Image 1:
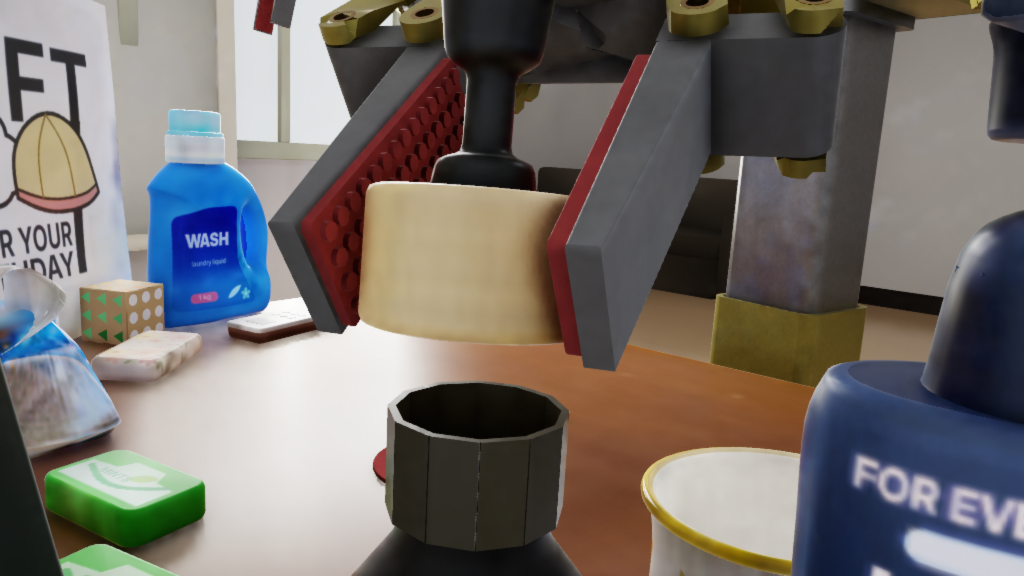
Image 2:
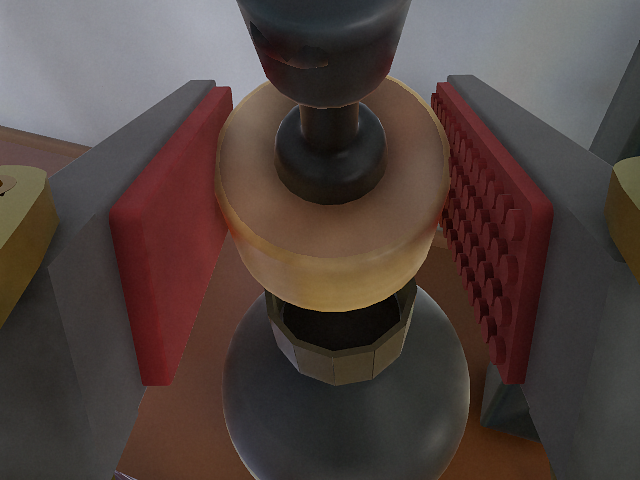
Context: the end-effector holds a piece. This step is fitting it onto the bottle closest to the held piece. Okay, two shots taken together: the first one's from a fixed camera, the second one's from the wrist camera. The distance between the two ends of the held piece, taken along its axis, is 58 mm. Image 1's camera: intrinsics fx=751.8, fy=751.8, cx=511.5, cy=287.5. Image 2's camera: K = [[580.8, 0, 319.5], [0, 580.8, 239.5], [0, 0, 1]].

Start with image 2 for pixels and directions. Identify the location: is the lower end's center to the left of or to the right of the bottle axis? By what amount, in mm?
Left, 0.4 mm
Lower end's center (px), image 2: [333, 218]
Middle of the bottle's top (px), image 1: [479, 408]
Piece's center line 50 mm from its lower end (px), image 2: [325, 15]
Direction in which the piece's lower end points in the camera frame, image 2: [0.04, 0.41, 0.91]
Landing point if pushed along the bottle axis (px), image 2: [335, 258]
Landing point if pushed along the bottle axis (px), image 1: [468, 418]
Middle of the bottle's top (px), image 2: [338, 283]
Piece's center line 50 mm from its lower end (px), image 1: [496, 16]
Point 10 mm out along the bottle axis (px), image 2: [337, 260]
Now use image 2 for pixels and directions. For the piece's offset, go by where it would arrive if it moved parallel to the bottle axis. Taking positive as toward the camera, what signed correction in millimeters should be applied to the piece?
+5.9 mm
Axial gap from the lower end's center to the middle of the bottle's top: 15.8 mm
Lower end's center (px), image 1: [473, 327]
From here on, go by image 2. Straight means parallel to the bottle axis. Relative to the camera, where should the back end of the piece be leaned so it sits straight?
Away from the camera
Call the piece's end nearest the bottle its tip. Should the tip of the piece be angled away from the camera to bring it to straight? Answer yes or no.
no
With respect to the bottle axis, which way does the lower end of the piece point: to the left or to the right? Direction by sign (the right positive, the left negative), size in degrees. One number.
-1
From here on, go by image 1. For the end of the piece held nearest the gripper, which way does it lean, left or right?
right
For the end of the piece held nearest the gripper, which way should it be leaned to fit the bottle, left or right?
left
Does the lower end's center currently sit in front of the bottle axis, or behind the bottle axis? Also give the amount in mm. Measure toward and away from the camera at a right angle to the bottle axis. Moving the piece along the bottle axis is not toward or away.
In front, 5.6 mm
